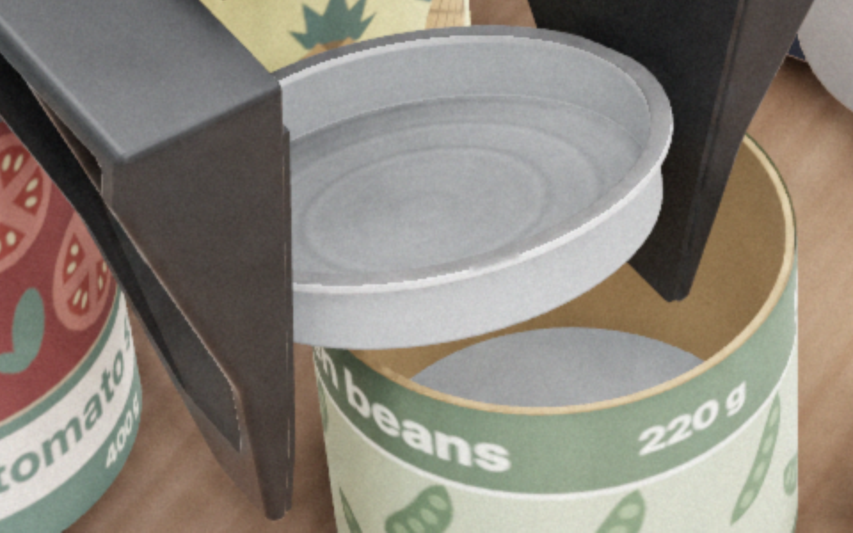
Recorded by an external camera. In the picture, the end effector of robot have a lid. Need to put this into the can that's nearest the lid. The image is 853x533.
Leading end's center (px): x=428, y=222
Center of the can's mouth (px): x=548, y=232
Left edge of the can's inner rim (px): x=309, y=249
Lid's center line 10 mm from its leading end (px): x=414, y=152
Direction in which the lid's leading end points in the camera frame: [0.15, 0.87, 0.46]
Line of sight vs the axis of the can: 46°
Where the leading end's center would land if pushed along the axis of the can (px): x=432, y=276
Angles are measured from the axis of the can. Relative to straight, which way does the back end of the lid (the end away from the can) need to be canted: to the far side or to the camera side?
Camera side
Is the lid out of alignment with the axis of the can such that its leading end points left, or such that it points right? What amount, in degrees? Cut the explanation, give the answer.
Right, 5°
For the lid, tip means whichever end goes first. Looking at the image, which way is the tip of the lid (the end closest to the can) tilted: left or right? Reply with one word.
right
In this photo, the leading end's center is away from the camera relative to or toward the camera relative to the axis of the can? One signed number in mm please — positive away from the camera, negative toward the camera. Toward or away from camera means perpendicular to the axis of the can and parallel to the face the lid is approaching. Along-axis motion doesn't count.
-6.4
